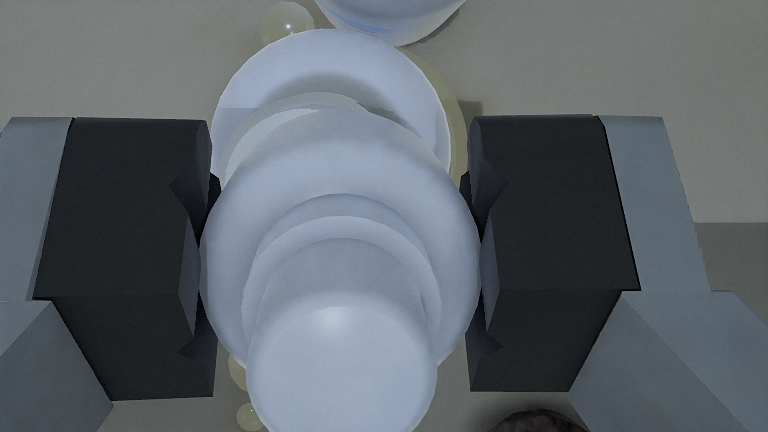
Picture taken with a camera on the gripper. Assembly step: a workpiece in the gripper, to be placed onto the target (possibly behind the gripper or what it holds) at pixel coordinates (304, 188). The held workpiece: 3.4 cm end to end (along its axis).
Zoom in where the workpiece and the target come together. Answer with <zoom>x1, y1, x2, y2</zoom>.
<zoom>40, 22, 450, 432</zoom>
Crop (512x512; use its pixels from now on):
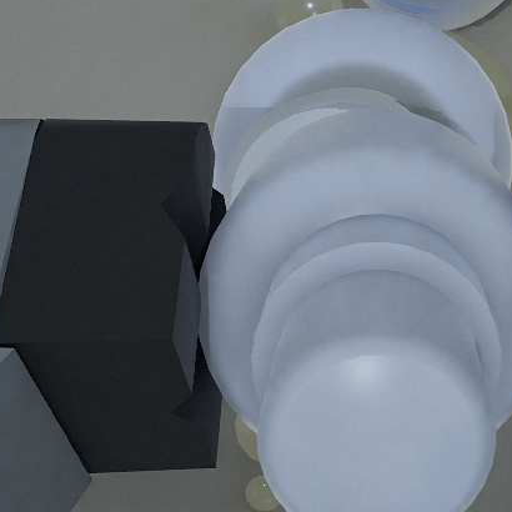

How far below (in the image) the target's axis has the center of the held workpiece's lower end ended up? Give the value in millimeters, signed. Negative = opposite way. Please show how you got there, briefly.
Leading end at (376,256), target at (329,208)
Gap along the axis ≈ 3.6 mm
Pushed straight on, it lands at (377,249)
Its miss has a component of 41.1 px down in the image
Scale that way ≈ 12.91 px/mm
Offset = 41.1 / 12.91 = 3.2 mm
Final answer: 3.2

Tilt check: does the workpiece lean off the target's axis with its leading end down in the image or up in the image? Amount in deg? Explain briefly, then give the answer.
Leading end at (376,256)
30 mm back along its center line: (377,413)
If it were straight, that would be at (352,357)
The difference has a component of 57.6 px down in the image
At about 20.74 px/mm, that's 57.6 / 20.74 = 2.8 mm
Its tail end leans asin(2.8 / 30) = 5° that way, so its leading end points up in the image
Final answer: 5° up

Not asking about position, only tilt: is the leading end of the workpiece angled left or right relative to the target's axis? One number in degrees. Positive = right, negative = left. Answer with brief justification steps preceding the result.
Leading end at (376,256)
30 mm back along its center line: (377,413)
If it were straight, that would be at (352,357)
The difference has a component of 24.2 px right
At about 21.37 px/mm, that's 24.2 / 21.37 = 1.1 mm
Its tail end leans asin(1.1 / 30) = 2° that way, so its leading end points left
Final answer: -2

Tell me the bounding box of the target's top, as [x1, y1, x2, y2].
[224, 102, 434, 311]

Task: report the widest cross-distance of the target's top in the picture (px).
215

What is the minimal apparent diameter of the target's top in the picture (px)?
209

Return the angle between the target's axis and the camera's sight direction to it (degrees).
8

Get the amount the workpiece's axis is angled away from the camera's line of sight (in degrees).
14

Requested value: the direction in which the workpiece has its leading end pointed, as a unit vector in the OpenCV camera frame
[-0.05, -0.23, 0.97]

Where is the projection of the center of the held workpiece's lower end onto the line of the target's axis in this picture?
(325,213)
